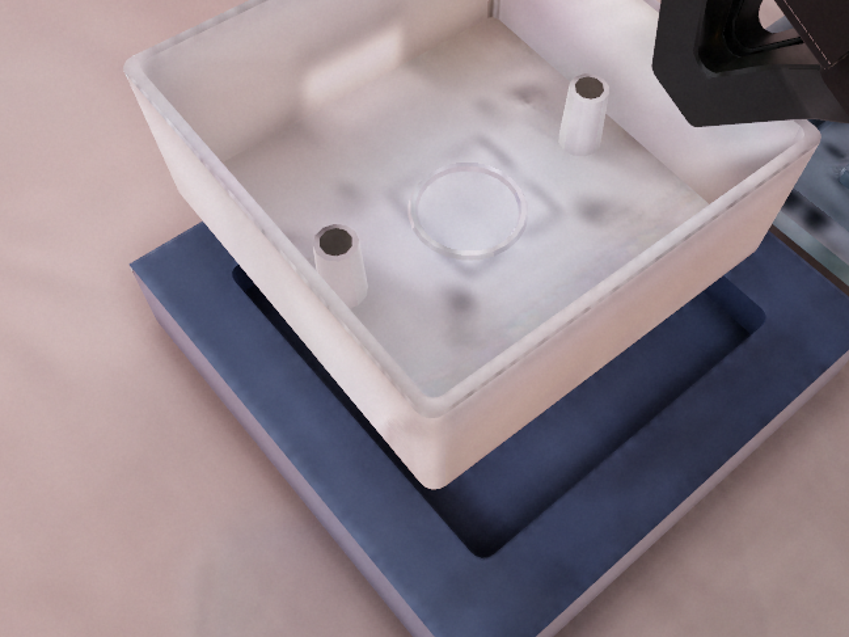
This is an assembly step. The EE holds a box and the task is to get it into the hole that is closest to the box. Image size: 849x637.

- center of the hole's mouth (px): (500, 294)
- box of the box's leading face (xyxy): [172, 11, 763, 498]
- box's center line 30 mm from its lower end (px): (472, 110)
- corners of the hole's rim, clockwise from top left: (226, 271), (514, 94), (771, 317), (481, 564)
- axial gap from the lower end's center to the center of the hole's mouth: 28.1 mm
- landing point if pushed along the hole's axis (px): (464, 291)

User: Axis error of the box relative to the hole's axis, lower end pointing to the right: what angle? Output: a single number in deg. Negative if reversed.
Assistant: 0

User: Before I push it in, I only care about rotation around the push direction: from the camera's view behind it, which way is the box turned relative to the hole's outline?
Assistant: Clockwise

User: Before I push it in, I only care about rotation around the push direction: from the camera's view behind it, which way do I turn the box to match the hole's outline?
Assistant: Counterclockwise
